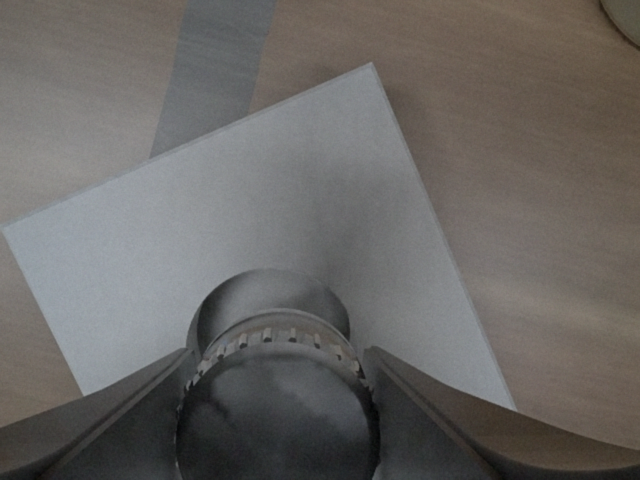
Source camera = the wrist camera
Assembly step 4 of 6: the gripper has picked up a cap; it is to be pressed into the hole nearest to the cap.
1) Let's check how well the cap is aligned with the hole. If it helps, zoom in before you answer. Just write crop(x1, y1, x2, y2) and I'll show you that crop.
crop(80, 150, 410, 480)
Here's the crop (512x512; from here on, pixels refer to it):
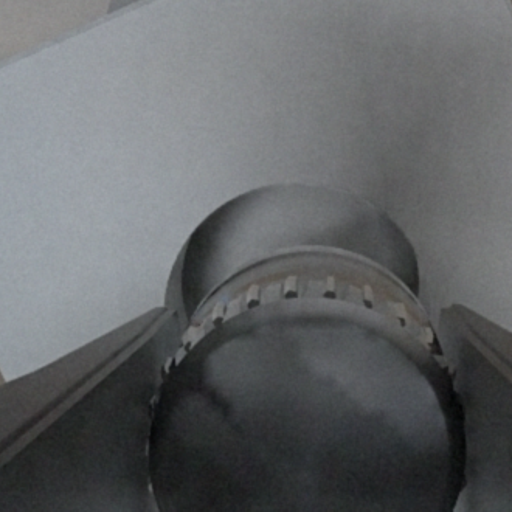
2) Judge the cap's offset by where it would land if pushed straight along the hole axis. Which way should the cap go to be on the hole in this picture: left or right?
left
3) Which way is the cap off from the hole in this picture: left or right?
right
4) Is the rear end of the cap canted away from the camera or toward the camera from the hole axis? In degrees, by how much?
1 deg toward
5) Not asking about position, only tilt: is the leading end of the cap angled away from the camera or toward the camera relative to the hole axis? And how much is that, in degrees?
1 deg away
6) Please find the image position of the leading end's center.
[310, 371]
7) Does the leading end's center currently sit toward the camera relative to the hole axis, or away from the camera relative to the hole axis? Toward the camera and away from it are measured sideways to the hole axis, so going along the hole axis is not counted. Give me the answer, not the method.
Away
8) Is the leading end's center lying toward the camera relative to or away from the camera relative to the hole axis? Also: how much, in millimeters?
3.6 mm away
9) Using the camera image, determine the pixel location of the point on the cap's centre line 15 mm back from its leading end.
[309, 410]
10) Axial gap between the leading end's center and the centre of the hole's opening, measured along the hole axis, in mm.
14.0 mm
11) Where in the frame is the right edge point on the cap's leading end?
[438, 377]
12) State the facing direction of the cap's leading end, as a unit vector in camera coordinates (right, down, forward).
[-0.05, -0.08, 1.00]
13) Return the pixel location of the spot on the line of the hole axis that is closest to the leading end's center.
[295, 343]
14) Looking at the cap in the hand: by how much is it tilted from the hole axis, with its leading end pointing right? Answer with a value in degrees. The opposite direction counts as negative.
0
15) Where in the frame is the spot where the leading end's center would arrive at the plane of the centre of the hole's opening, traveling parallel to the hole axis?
[312, 339]
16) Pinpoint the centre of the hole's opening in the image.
[297, 313]
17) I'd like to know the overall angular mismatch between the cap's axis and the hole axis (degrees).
1
